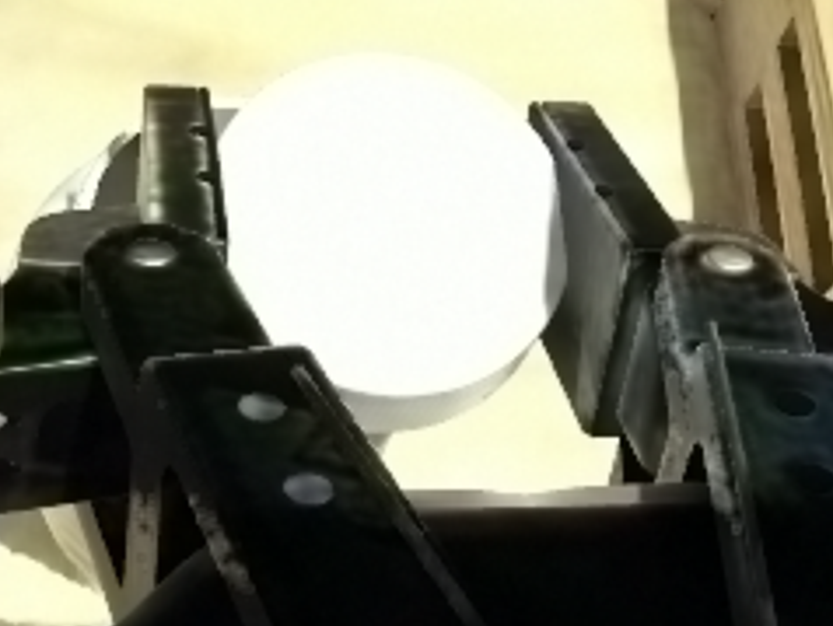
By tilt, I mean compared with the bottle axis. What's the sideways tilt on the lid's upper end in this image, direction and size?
Right, 3°
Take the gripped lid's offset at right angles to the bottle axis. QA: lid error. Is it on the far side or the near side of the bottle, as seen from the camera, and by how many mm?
Near side, 4.6 mm
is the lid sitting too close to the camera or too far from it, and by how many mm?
too close to the camera, 4.6 mm
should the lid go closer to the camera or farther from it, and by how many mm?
farther from the camera, 4.6 mm
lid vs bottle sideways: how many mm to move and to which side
16.8 mm, left
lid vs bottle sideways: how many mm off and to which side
16.8 mm, right
